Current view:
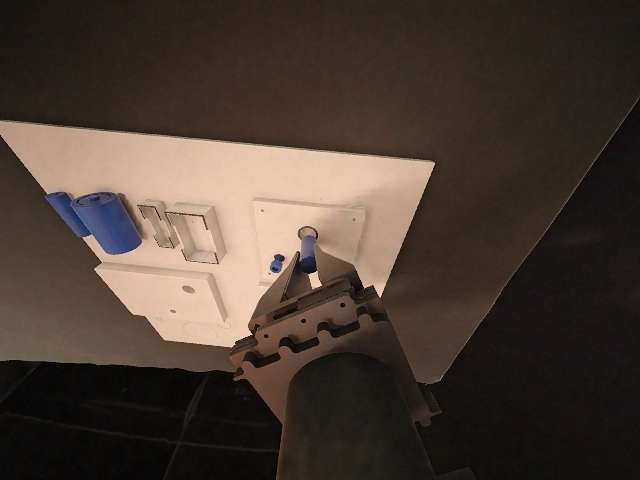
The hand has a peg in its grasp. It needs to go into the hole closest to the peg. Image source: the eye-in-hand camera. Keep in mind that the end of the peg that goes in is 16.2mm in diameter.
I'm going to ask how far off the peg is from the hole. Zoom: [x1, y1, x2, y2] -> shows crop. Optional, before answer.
[280, 190, 380, 290]
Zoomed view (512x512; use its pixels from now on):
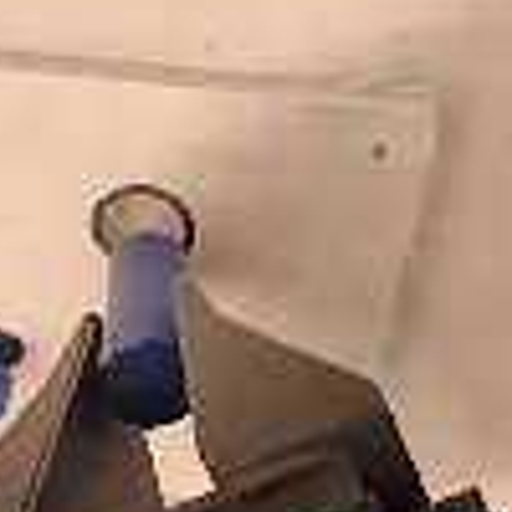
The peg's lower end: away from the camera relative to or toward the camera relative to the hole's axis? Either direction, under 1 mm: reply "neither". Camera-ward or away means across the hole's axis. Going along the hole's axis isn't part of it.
away
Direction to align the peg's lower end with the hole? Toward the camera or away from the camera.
toward
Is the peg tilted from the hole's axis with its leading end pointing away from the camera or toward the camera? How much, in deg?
away, 16.5 degrees
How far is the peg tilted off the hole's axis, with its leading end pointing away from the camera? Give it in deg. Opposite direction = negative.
16.5
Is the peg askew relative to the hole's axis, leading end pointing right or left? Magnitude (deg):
left, 4.4 degrees
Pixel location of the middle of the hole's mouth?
[142, 229]
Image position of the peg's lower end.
[148, 267]
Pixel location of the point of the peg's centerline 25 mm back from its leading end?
[149, 320]
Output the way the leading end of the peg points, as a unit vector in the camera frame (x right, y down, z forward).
[-0.06, -0.37, 0.93]
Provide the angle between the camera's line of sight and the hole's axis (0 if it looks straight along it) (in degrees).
36.4 degrees
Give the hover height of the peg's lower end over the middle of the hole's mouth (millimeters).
6 mm
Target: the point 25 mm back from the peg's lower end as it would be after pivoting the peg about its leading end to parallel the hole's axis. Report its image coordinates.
[132, 350]
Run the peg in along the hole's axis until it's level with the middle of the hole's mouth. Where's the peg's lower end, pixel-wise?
[151, 250]
